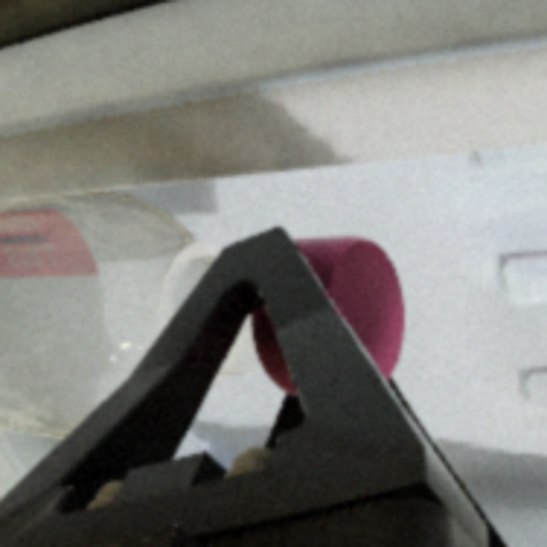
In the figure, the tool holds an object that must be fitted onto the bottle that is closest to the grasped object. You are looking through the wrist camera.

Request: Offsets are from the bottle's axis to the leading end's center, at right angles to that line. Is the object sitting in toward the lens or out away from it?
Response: in

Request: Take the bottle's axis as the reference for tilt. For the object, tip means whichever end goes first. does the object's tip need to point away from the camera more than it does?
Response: no

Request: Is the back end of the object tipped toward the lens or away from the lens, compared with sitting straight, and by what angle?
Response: Toward the lens, 6°

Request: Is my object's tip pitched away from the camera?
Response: Yes.
